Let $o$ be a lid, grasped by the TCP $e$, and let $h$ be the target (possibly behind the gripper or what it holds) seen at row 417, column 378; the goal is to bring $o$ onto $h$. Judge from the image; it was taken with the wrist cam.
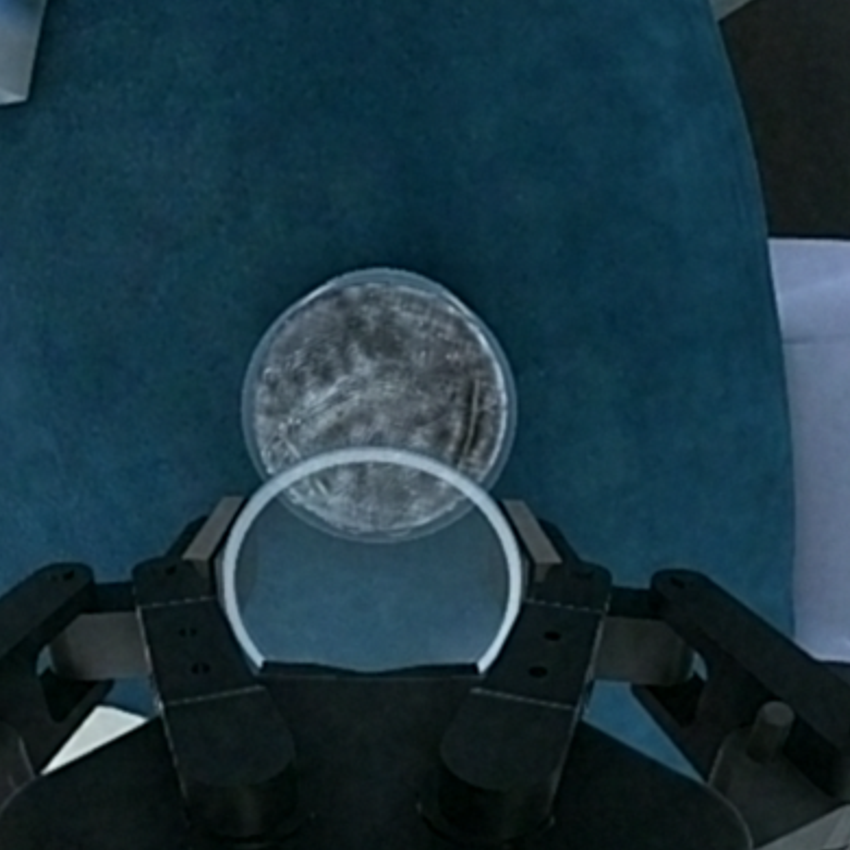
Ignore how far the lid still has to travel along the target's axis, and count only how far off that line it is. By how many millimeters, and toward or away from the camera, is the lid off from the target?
31.5 mm away from the camera.
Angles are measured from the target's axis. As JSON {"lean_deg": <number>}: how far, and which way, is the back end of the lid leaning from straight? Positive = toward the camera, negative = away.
{"lean_deg": 5}
